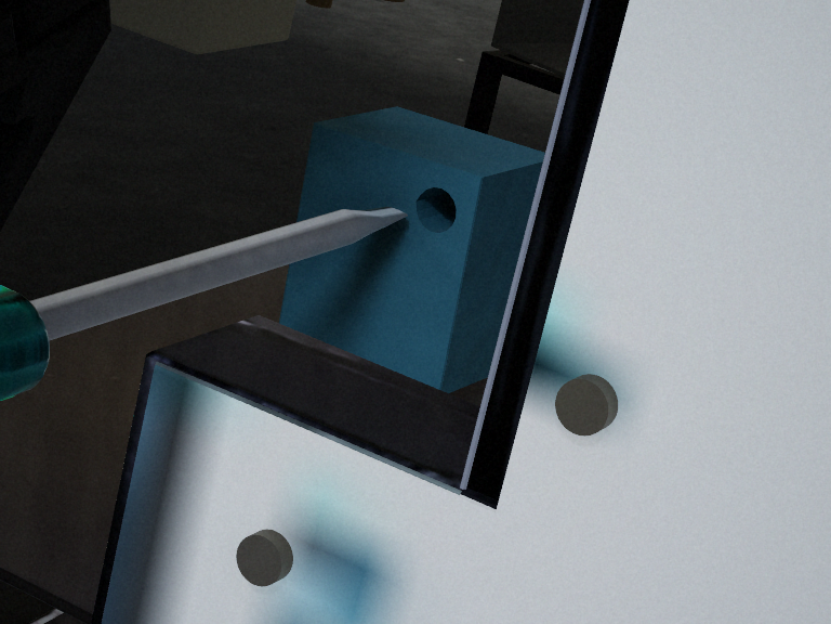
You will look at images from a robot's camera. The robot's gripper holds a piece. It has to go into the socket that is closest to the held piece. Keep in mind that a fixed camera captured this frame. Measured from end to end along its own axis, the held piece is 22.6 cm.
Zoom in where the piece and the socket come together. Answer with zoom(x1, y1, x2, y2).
zoom(300, 120, 460, 280)
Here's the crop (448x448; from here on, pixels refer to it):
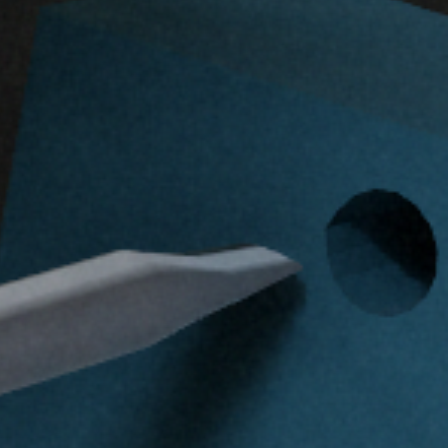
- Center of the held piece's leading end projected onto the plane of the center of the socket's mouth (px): [292, 250]
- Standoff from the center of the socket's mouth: 3.1 mm
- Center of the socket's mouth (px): [380, 252]

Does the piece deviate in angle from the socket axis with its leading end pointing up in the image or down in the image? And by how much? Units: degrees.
0°
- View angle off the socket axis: 31°

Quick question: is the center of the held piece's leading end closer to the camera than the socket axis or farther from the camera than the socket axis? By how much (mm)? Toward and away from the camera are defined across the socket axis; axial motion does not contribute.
7.7 mm farther

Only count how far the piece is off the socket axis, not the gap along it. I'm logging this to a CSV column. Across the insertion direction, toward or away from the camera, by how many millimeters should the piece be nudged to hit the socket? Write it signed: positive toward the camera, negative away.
7.7

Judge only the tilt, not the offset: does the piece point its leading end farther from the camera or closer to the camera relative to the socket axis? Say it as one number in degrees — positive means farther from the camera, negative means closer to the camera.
-1
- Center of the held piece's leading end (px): [272, 256]
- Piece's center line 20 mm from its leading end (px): [137, 293]
